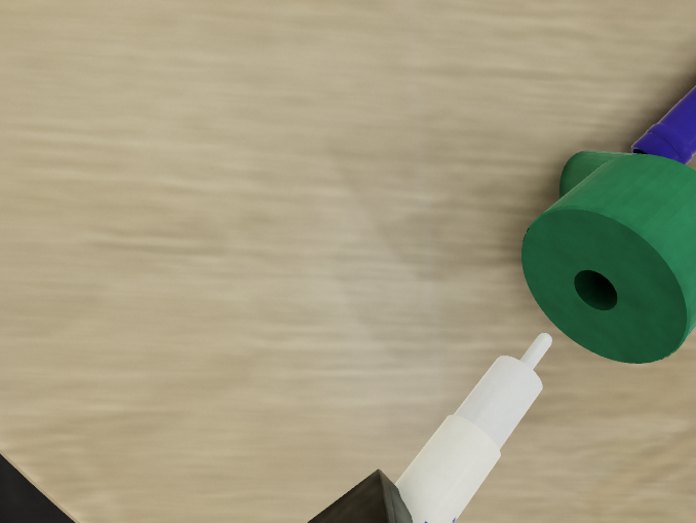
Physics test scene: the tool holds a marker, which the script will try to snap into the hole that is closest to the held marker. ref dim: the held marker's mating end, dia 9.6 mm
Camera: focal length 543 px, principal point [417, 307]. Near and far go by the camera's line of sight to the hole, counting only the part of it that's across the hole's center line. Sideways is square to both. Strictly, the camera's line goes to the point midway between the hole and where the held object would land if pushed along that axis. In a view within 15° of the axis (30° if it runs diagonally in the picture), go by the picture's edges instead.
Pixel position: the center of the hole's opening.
[595, 290]
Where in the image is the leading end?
[548, 335]
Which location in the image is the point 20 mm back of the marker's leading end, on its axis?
[489, 414]
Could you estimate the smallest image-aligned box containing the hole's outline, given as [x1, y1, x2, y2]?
[574, 270, 617, 310]
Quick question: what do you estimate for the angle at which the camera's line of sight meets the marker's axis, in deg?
58.2
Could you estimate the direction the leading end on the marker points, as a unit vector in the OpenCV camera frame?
[0.61, -0.66, 0.43]
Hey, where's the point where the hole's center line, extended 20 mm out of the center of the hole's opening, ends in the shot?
[537, 347]
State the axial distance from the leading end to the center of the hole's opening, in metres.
0.0189
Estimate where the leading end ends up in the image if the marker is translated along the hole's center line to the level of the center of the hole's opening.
[603, 280]
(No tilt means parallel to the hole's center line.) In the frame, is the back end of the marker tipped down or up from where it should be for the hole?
down
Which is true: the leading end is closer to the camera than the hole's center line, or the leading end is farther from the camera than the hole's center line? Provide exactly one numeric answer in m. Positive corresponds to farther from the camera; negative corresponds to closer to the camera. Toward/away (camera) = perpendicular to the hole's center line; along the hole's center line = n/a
-0.0041
